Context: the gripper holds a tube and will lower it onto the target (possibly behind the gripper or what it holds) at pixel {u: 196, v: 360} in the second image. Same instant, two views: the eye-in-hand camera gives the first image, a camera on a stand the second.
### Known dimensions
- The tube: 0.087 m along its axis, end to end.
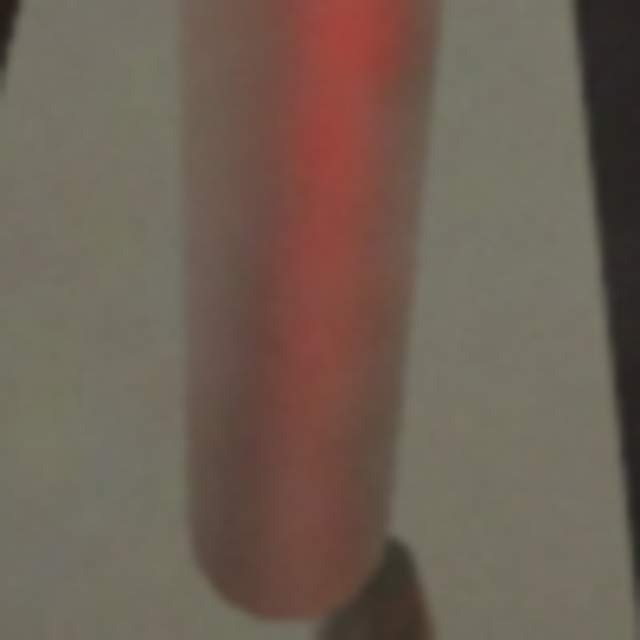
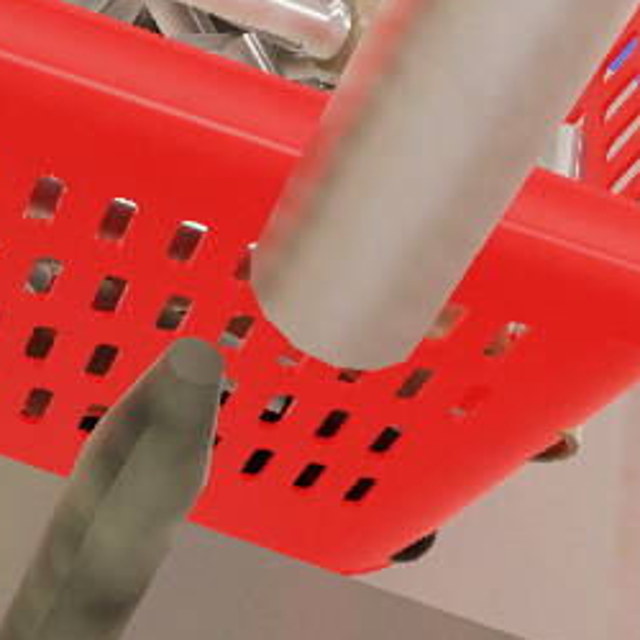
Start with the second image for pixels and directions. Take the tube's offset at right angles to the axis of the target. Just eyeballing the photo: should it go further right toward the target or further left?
It should go further left.

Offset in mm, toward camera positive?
-2.1 mm

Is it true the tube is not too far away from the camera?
No
